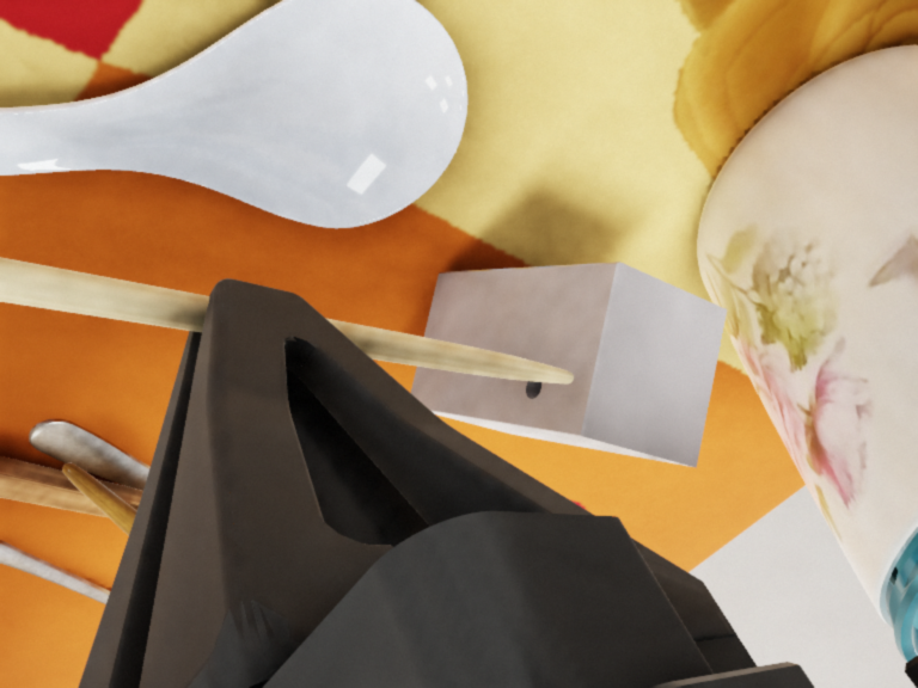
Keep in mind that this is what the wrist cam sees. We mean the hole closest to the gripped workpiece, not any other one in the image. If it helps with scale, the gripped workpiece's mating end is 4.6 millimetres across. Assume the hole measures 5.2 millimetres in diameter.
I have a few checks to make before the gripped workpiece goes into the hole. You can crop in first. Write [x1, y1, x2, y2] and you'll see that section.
[480, 320, 670, 510]
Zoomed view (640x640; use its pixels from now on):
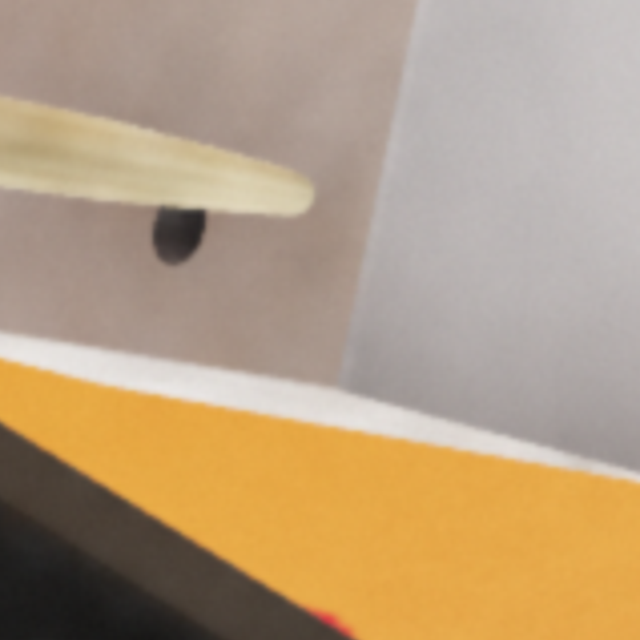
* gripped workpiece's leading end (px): (302, 194)
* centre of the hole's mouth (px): (179, 227)
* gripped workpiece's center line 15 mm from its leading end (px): (144, 168)
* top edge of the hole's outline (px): (190, 189)
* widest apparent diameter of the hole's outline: 78 px
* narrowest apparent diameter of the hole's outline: 50 px
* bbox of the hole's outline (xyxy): [152, 189, 205, 265]
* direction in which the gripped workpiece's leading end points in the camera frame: [0.71, 0.13, 0.69]
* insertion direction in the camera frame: [0.78, 0.25, 0.57]
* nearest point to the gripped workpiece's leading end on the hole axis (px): (147, 217)
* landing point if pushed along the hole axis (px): (335, 205)
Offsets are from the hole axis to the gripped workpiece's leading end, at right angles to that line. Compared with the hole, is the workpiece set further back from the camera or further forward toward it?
Further forward
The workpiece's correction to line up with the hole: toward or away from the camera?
Away
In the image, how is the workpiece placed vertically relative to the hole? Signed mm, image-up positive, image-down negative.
+4.4 mm
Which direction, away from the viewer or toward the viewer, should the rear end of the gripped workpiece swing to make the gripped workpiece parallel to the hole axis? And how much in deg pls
9° away
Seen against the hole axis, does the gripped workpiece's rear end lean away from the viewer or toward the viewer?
toward
